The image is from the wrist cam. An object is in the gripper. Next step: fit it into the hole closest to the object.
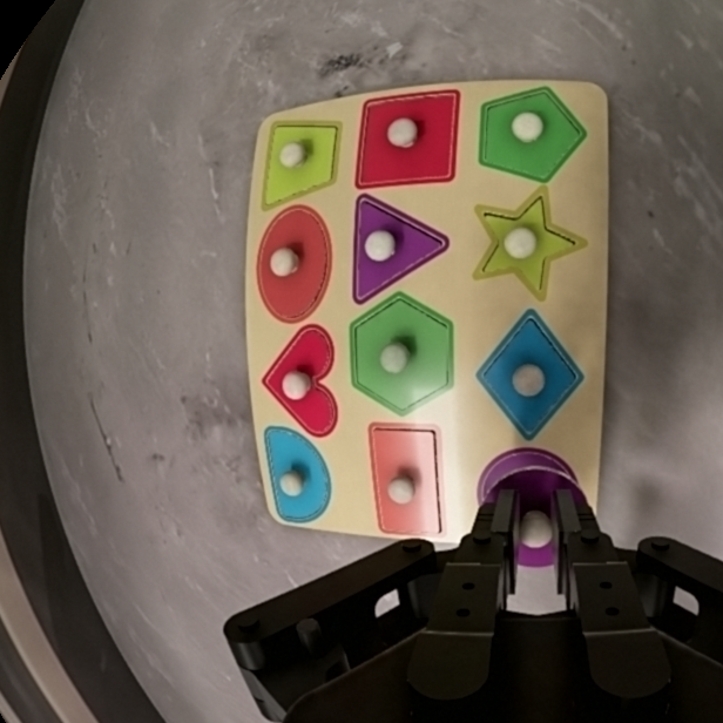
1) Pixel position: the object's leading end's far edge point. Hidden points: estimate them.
[533, 563]

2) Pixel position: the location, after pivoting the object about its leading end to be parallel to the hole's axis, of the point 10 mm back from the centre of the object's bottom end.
[535, 529]

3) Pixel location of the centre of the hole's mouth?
[528, 496]

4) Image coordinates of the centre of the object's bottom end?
[535, 517]

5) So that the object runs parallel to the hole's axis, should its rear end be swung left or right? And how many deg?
0°

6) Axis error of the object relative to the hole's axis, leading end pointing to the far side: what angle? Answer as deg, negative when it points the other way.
2

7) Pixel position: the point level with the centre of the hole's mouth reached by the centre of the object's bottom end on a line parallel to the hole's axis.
[536, 480]

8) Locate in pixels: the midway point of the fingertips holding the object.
[535, 522]

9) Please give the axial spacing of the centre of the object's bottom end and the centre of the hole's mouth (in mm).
37.2

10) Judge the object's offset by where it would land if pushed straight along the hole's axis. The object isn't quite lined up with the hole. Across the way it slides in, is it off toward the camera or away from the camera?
toward

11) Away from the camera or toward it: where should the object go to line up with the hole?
Away from it

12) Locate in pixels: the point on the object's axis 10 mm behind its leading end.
[535, 528]
